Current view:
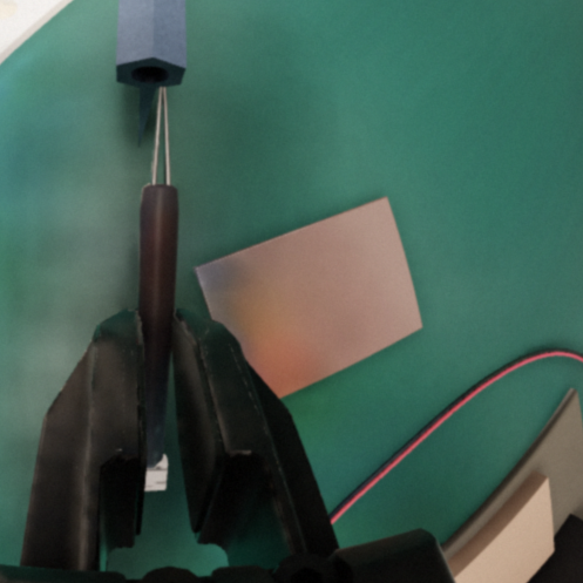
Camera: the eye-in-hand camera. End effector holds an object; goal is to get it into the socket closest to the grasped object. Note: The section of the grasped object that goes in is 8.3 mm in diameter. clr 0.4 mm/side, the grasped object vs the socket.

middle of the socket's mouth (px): (150,74)
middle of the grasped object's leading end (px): (162,86)
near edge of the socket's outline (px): (149,66)
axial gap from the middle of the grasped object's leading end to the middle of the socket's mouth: 5.5 mm
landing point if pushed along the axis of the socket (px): (162,65)
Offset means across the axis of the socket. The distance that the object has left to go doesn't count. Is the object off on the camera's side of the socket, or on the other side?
the camera's side
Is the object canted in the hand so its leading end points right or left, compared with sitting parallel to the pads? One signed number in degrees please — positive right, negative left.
-0.3
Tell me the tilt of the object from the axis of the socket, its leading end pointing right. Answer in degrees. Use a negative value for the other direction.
0.7
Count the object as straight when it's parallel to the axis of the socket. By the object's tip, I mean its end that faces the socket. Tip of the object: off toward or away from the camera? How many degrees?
Toward, 14.3°
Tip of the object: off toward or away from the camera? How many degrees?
Toward, 14.3°
